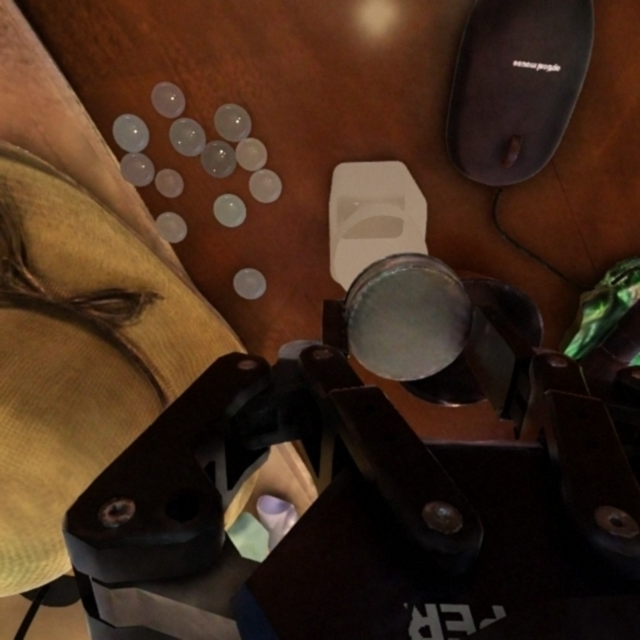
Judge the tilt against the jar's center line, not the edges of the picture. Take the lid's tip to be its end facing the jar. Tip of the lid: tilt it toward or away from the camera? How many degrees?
Toward, 2°
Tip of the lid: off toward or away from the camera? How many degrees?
Away, 2°
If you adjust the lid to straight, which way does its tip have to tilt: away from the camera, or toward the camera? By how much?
Toward the camera, 2 degrees
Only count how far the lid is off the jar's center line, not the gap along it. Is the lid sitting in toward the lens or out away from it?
out
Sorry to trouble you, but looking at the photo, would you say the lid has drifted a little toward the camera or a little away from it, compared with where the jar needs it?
away
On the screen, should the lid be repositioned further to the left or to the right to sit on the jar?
It should be repositioned further to the left.
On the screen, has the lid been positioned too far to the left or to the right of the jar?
It has been positioned too far to the right.
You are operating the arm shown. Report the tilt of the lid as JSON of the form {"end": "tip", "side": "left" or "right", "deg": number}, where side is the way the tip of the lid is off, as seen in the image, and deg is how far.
{"end": "tip", "side": "left", "deg": 4}
